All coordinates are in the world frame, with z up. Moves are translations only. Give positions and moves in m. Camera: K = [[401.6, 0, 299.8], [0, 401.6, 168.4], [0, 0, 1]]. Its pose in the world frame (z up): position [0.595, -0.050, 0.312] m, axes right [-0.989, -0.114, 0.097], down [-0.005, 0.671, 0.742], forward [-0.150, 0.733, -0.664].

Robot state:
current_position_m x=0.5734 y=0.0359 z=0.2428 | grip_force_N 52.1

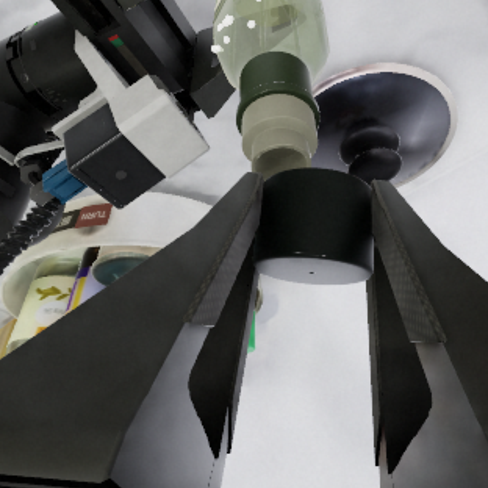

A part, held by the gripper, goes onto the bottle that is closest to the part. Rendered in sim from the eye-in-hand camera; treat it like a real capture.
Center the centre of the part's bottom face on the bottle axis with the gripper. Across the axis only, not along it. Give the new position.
x=0.5816 y=0.0422 z=0.2428
